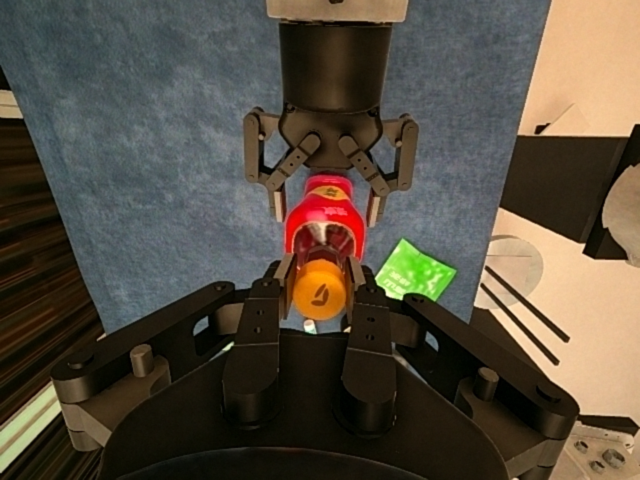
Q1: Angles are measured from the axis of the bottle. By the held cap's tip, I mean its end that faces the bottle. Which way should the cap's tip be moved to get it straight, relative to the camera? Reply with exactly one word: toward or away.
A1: toward

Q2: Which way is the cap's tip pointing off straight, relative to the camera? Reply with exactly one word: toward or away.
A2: away

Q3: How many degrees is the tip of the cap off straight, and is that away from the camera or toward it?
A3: 6.3°, away from the camera

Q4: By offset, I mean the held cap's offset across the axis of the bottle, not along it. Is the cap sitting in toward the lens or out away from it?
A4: out
